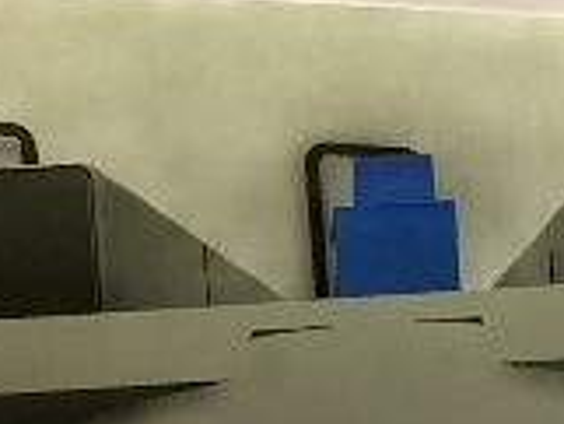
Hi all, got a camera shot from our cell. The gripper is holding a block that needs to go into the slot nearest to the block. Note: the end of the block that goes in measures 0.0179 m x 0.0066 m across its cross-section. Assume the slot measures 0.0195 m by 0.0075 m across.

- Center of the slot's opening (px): [372, 257]

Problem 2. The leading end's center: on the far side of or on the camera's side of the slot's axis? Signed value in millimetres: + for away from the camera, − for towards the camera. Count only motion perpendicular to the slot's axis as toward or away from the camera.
-5.6

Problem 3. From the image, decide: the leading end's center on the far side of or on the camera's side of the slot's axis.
Camera's side
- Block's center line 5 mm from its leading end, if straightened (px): [385, 279]
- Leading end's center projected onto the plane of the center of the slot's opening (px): [409, 215]
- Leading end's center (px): [398, 245]

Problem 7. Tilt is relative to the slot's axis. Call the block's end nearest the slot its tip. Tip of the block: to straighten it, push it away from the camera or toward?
Toward
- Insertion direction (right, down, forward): [0.20, -0.48, 0.85]
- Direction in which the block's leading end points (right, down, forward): [-0.04, -0.47, 0.88]
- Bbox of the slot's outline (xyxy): [324, 159, 419, 350]
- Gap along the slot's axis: 4.7 mm
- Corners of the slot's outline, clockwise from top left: [324, 159], [410, 165], [419, 350], [337, 342]
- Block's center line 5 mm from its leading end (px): [399, 279]
